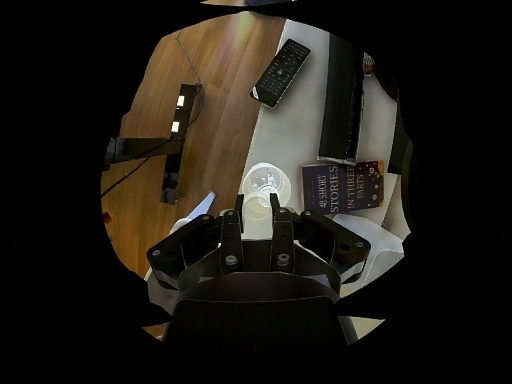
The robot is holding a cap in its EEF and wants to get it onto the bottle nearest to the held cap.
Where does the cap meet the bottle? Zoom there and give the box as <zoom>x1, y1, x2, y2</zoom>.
<zoom>210, 150, 310, 250</zoom>
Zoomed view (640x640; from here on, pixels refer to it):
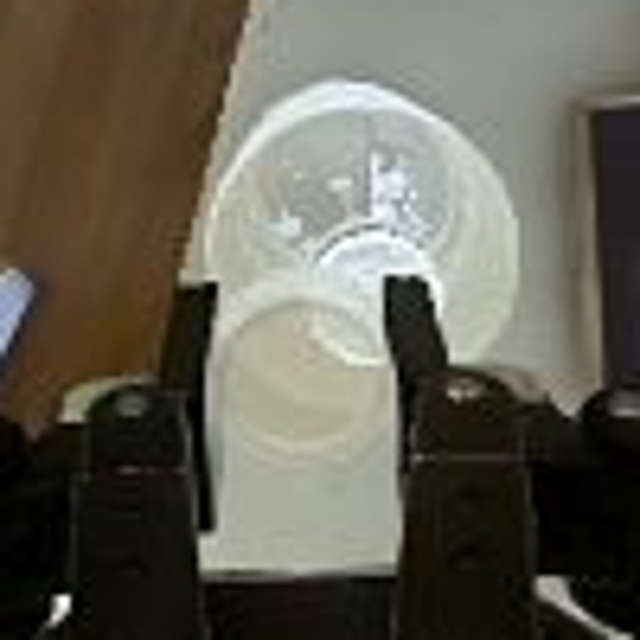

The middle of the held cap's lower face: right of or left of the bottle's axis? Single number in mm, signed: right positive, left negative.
-12

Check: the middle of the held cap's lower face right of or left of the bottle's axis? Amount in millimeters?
12 mm left

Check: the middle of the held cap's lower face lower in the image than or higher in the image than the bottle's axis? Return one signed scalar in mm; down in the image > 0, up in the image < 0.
3

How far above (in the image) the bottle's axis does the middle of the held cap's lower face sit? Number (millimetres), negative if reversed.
-3

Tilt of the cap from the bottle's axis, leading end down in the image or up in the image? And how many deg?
4° up

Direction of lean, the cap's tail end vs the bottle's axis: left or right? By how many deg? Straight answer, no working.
0°

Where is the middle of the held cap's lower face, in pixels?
x=302, y=356

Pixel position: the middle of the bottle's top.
x=376, y=304

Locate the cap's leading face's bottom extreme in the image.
x=301, y=441

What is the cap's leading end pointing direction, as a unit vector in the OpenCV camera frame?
[0.00, -0.26, 0.97]

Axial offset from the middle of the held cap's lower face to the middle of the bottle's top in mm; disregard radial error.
Can't tell exactly when looking along the axis: probably 6 to 27 mm. A look from the side would help.

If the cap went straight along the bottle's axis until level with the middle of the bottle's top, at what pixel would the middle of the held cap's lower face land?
x=302, y=323

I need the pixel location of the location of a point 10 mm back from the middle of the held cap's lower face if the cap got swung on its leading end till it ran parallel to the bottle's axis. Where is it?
x=302, y=374
